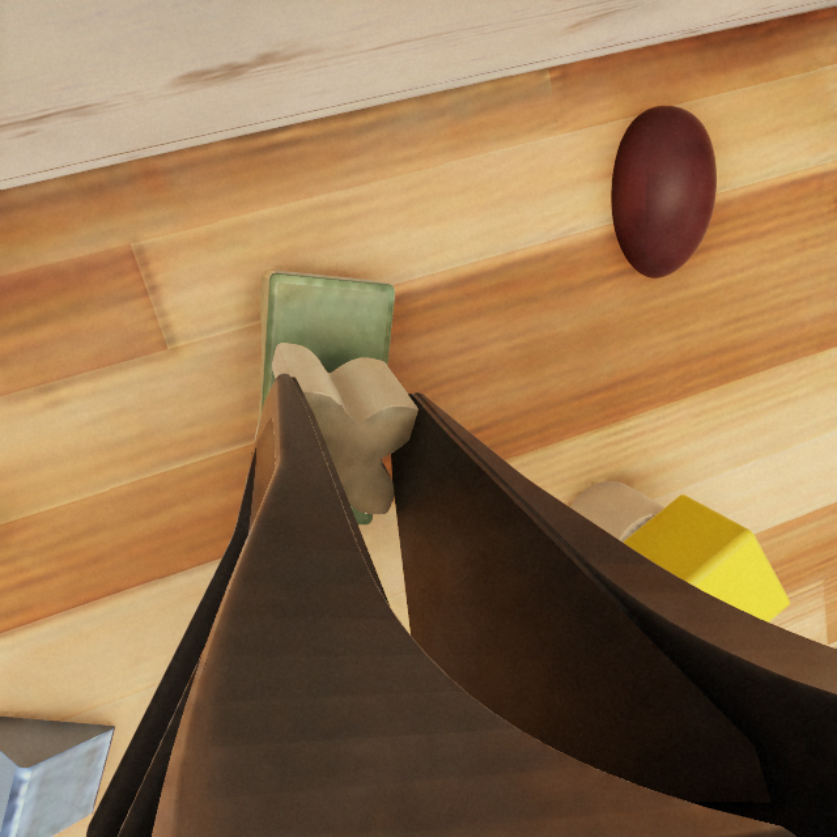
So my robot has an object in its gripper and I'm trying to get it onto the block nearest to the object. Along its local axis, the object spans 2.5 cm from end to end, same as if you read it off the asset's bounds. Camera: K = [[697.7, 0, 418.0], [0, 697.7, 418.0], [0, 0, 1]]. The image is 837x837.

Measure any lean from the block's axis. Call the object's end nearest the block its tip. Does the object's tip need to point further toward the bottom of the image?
Yes
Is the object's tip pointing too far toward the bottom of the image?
No
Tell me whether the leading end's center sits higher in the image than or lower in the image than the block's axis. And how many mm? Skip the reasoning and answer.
higher, 5.1 mm
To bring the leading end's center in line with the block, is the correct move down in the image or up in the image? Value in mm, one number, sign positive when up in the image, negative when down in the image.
-5.1
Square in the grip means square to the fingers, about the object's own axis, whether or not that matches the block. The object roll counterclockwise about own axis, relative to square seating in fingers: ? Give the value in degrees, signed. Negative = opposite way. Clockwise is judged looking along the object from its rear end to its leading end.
-1
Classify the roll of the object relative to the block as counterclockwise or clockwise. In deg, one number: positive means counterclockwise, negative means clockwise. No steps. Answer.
-7
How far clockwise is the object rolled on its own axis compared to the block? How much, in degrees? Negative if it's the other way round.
+7
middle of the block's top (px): (325, 407)
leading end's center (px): (320, 401)
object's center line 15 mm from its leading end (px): (334, 433)
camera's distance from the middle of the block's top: 17.0 cm
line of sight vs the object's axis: 27°
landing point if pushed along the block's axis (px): (310, 387)
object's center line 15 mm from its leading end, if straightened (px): (331, 418)
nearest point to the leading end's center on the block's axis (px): (336, 423)
